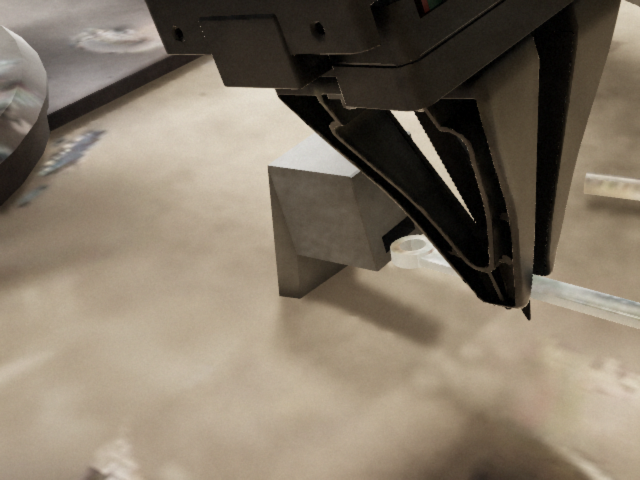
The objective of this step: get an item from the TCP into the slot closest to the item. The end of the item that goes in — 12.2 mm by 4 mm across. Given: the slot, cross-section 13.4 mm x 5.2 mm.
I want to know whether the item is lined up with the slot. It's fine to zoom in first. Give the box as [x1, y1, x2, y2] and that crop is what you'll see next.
[350, 160, 480, 290]
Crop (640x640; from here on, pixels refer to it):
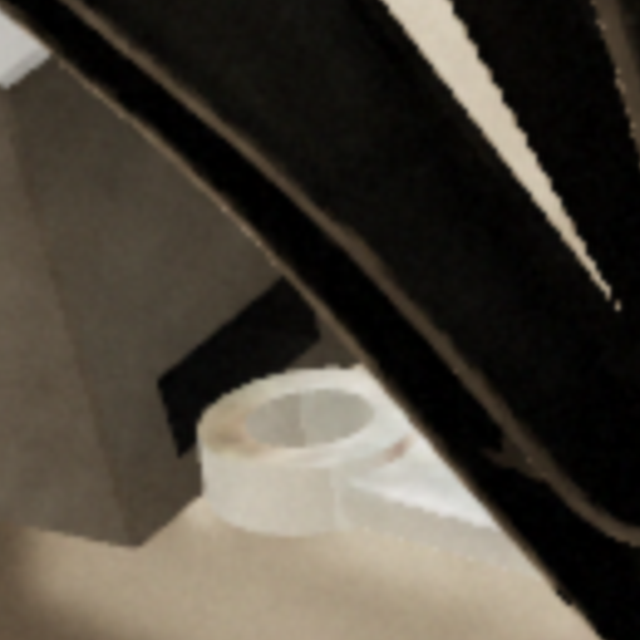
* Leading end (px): (228, 427)
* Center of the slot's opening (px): (240, 359)
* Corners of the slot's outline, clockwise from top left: (156, 379), (300, 261), (321, 338), (178, 458)
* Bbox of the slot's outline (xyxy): [156, 261, 321, 458]
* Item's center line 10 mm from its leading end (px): (367, 465)
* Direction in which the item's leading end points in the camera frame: [-0.71, -0.20, 0.68]
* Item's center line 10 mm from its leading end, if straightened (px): (368, 453)
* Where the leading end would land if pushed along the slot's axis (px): (178, 417)
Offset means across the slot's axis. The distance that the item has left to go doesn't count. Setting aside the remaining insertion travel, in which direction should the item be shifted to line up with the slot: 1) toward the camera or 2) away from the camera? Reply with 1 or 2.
2
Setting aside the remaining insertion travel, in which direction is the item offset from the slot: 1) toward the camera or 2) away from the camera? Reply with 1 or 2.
1
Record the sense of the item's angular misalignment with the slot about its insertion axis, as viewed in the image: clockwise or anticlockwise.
clockwise
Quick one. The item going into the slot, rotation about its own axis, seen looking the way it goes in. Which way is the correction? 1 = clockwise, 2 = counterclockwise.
2
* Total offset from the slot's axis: 6 mm
